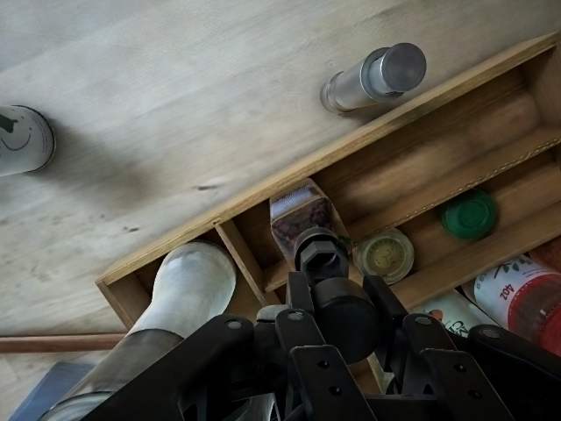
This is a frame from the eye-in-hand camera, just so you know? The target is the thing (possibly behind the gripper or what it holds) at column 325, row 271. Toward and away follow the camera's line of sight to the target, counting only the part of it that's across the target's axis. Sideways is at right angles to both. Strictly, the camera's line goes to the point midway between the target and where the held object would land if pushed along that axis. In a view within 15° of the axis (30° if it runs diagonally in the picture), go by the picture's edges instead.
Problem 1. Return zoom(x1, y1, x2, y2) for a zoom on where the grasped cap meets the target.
zoom(260, 210, 430, 380)
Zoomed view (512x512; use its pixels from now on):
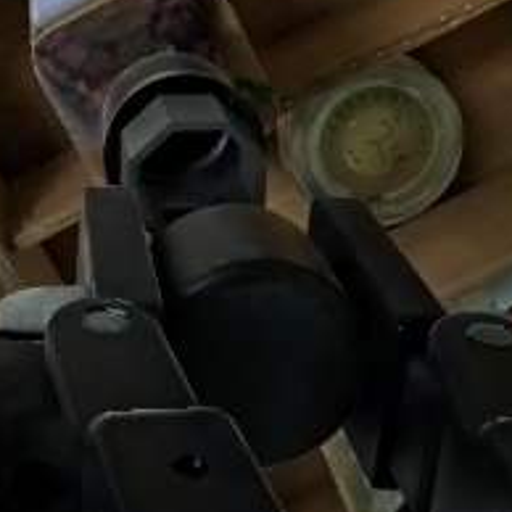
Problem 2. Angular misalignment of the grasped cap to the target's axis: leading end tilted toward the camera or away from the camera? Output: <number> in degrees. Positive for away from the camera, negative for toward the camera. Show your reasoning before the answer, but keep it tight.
Leading end at (229, 298)
10 mm back along its center line: (243, 335)
If it were straight, that would be at (243, 334)
The difference has a component of 1.1 px away from the camera
At about 7.37 px/mm, that's 1.1 / 7.37 = 0.1 mm
Its rear end leans asin(0.1 / 10) = 1° that way, so its leading end points toward the camera
=> -1
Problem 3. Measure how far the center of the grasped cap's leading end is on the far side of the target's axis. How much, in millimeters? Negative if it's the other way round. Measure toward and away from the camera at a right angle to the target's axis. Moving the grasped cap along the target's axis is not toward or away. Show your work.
Leading end at (229, 298), target at (197, 187)
Gap along the axis ≈ 22.7 mm
Pushed straight on, it lands at (202, 230)
Its miss has a component of 41.6 px away from the camera
Scale that way ≈ 6.23 px/mm
Offset = 41.6 / 6.23 = 6.7 mm
=> 6.7
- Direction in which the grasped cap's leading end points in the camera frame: [-0.04, -0.22, 0.97]
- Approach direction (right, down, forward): [-0.04, -0.21, 0.98]
